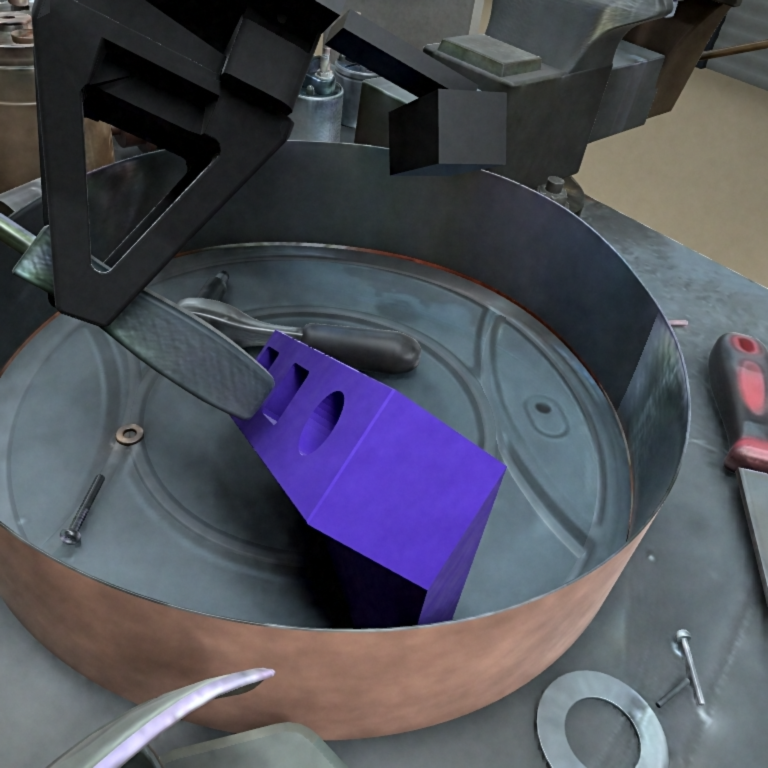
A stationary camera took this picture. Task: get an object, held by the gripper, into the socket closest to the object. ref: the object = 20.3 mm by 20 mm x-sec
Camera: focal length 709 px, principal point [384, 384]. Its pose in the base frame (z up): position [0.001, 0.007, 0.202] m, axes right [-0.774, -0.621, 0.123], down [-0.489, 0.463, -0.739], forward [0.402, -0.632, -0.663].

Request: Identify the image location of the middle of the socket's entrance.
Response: [284, 392]
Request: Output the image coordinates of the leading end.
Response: [261, 398]
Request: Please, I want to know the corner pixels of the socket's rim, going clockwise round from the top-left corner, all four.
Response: [294, 362], [310, 372], [274, 425], [261, 411]
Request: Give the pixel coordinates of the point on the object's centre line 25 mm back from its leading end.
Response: [197, 356]
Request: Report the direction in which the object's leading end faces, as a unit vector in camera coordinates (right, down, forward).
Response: [0.74, 0.54, 0.40]
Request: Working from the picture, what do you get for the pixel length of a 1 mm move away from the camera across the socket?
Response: 0.9
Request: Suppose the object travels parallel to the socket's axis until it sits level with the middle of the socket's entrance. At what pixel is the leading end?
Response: [278, 409]
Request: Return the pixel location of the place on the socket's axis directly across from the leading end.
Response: [268, 382]
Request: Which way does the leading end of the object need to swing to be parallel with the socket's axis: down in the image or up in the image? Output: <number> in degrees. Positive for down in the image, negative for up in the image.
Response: -2
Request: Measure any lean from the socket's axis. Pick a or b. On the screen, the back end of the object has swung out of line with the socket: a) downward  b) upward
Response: b
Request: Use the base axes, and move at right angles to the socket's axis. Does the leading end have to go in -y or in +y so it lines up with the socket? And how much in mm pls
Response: 6.1 mm -y
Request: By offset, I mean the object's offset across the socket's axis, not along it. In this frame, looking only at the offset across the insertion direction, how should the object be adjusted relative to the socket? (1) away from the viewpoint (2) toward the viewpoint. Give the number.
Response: 1
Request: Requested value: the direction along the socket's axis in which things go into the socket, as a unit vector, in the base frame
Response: [-0.68, -0.48, -0.55]
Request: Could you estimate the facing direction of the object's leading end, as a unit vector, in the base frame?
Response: [-0.68, -0.46, -0.57]
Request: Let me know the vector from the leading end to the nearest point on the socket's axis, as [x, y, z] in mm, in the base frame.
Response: [2.9, -6.1, 1.7]
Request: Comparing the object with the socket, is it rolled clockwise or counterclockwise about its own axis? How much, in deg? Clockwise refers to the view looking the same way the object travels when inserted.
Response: 3° clockwise
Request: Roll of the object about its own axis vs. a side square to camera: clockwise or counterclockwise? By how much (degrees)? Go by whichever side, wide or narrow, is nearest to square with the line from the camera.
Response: 6° clockwise
